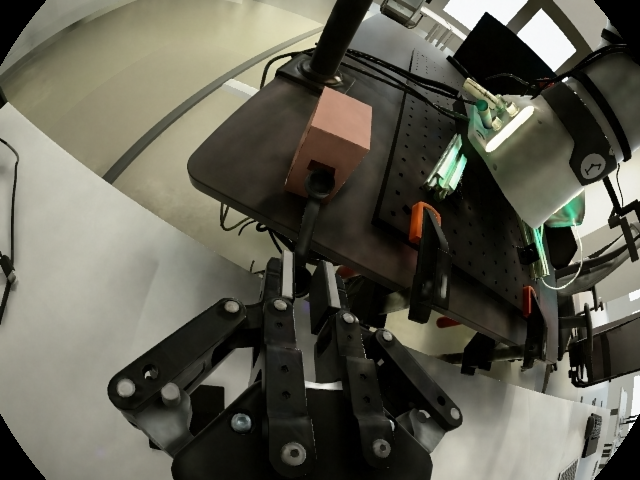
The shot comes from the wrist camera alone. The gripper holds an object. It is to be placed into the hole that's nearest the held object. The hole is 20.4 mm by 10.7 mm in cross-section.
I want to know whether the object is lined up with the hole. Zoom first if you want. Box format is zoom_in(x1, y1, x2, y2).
zoom_in(250, 130, 400, 280)
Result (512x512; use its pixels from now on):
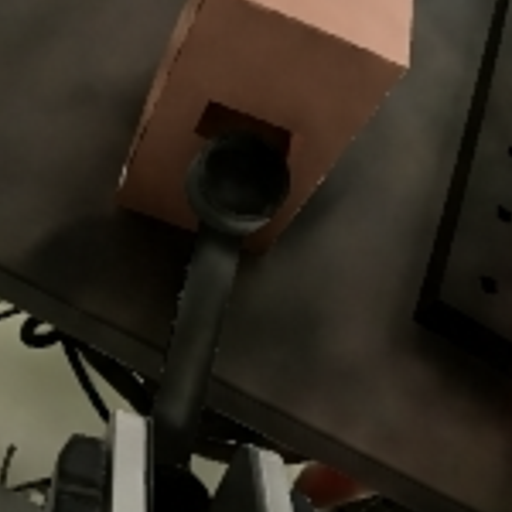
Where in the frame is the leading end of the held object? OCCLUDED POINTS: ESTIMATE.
(247, 140)
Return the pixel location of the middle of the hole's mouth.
(248, 134)
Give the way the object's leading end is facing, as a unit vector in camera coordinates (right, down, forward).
[0.21, -0.96, 0.21]
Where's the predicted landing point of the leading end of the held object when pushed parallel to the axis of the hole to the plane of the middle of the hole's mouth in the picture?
(249, 134)
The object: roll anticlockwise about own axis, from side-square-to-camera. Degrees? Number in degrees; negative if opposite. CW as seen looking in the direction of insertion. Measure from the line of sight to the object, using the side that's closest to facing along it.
-14
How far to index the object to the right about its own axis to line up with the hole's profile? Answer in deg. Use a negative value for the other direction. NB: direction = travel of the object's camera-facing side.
-2
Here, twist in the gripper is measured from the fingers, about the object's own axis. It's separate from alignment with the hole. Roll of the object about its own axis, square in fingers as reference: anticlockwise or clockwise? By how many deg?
Clockwise, 1°
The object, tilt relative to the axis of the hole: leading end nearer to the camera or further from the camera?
Nearer
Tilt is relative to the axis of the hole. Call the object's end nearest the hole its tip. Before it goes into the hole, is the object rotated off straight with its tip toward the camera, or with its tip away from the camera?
It's rotated with its tip toward the camera.
